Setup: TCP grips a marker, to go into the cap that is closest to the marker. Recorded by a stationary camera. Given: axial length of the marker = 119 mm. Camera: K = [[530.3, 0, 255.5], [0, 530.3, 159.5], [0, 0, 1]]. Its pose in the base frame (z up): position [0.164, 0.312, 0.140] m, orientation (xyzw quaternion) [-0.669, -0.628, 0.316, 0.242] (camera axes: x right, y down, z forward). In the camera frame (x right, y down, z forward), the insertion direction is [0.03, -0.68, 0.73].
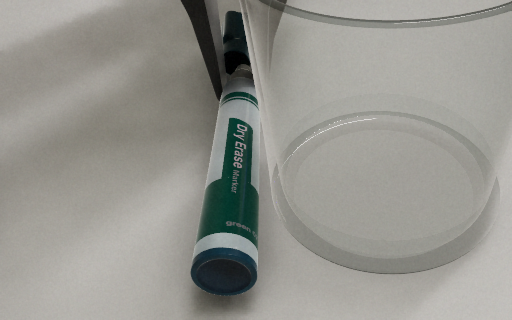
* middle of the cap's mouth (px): (234, 63)
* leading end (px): (244, 62)
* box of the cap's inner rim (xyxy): [221, 51, 248, 74]
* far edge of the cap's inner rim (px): (234, 74)
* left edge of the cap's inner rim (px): (221, 62)
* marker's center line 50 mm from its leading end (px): (238, 128)
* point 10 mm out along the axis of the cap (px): (233, 75)
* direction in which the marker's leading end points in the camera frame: [0.03, -0.65, 0.76]
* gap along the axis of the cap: 2.1 mm
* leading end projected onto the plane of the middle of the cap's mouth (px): (244, 60)
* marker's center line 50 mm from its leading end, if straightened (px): (239, 133)
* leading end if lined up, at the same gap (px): (234, 66)
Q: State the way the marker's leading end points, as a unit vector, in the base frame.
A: [-1.00, 0.04, -0.06]
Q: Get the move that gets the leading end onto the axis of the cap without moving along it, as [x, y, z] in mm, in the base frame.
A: [-0.2, -4.7, -1.3]
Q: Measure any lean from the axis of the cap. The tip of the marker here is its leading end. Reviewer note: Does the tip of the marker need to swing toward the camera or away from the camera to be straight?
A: The tip needs to swing 2.6° toward the camera.
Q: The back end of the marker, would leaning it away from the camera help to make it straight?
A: Yes
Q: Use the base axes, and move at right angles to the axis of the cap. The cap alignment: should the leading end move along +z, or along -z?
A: -z
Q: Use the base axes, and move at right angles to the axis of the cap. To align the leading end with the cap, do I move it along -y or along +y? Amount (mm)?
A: -y, 4.7 mm
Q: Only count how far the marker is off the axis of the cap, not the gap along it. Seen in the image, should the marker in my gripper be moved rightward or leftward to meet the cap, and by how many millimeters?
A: Leftward, 4.3 mm
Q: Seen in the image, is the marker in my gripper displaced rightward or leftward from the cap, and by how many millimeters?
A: Rightward, 4.3 mm
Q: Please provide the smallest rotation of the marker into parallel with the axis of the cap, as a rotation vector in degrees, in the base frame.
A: [0, 3, 0]
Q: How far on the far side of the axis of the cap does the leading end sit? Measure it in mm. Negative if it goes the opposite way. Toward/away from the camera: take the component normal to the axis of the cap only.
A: -2.3
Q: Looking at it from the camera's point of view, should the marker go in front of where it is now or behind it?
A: behind
